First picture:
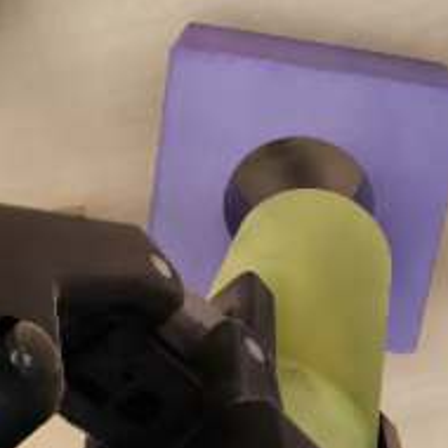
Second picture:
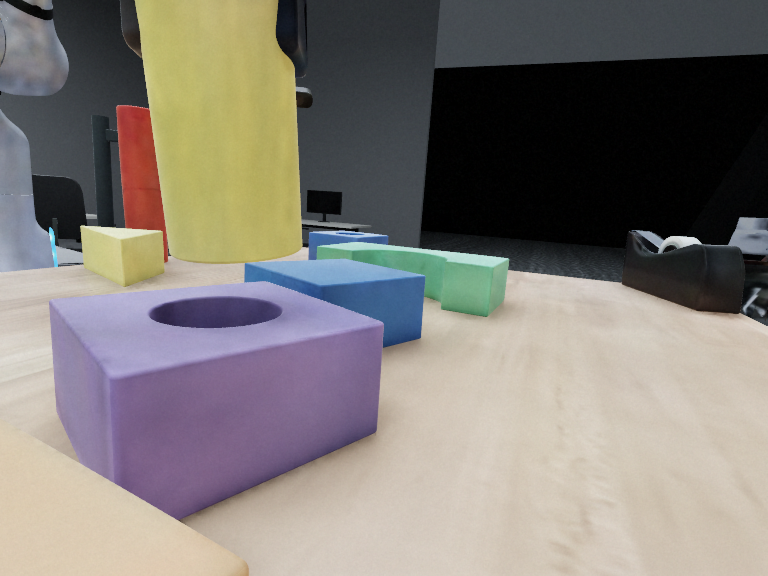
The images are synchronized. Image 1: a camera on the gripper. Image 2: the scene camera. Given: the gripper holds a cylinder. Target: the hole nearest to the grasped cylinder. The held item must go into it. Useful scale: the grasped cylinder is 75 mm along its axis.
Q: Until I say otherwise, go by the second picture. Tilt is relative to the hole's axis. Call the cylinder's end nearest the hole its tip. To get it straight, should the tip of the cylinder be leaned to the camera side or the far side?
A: Lean it 5.0° to the camera side.
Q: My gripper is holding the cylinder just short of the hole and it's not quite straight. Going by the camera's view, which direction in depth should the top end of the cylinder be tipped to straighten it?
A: Away from the camera
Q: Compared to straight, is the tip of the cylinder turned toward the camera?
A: No
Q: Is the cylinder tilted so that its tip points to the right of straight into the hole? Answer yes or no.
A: yes
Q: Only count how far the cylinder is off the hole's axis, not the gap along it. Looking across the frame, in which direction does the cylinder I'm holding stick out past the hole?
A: To the right.
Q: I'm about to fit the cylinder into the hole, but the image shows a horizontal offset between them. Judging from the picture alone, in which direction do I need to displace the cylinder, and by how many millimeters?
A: Left, 5.9 mm.
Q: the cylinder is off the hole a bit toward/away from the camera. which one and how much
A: toward, 3.1 mm
